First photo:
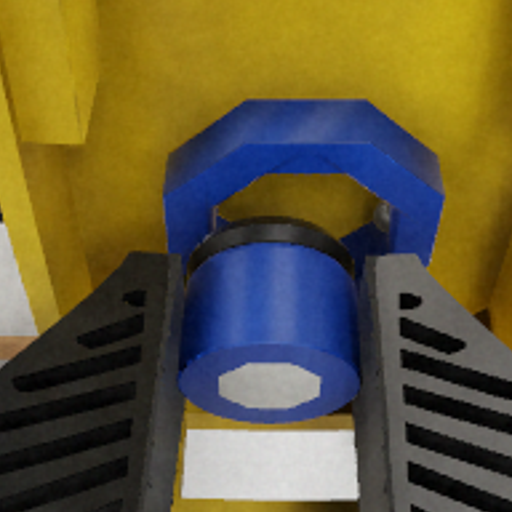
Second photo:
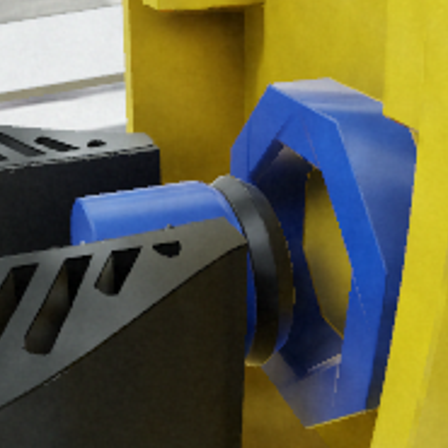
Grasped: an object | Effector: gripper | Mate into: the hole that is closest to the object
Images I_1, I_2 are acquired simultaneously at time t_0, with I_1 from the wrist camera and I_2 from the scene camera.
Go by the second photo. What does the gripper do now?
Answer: Shift the object 4.6 mm nearer to the camera. Then push it straight in.
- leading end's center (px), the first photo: (270, 258)
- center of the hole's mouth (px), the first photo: (301, 237)
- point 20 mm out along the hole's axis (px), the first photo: (304, 365)
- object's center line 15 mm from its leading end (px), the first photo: (269, 355)
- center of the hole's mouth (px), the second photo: (290, 261)
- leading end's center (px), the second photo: (258, 267)
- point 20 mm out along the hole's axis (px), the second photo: (111, 291)
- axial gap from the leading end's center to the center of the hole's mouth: 1.9 mm
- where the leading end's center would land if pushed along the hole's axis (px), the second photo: (273, 264)
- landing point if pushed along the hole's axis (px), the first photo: (270, 247)
